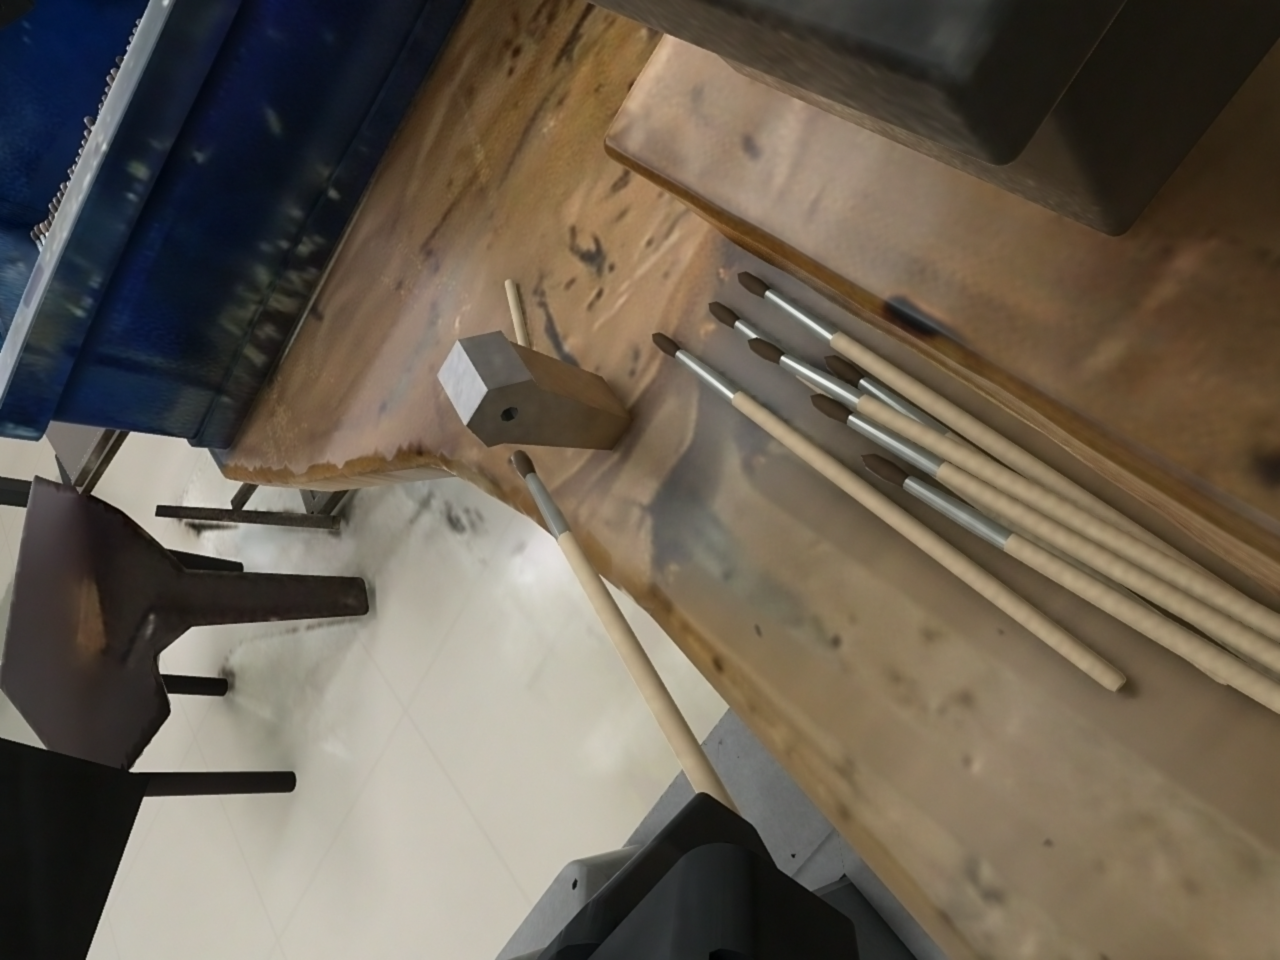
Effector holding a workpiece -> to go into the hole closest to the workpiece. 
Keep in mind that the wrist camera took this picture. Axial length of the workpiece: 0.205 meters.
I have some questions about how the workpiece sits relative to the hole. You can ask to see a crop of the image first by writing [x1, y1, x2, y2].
[410, 390, 560, 540]
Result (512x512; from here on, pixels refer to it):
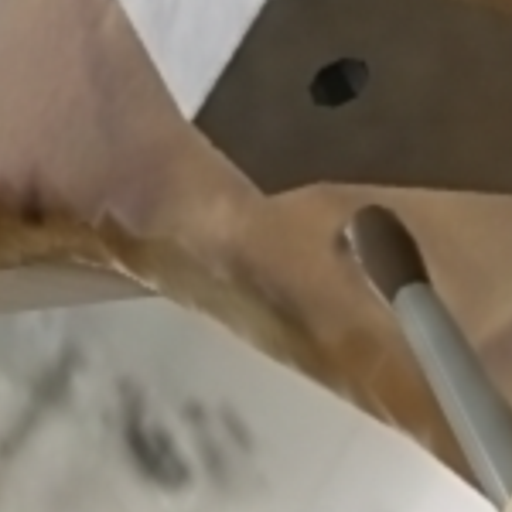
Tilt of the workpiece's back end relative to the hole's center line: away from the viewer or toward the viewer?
toward
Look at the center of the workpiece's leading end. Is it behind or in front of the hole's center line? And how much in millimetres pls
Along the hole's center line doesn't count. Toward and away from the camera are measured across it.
0.3 mm behind
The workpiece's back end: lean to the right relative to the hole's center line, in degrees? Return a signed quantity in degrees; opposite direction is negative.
0
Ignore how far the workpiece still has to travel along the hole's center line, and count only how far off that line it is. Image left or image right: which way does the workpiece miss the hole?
Image left
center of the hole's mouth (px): [339, 82]
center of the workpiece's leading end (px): [361, 207]
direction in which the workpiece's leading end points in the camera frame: [-0.40, -0.53, 0.75]
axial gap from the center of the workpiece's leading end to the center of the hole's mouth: 15.8 mm
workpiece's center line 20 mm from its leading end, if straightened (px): [442, 344]
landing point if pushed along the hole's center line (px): [301, 106]
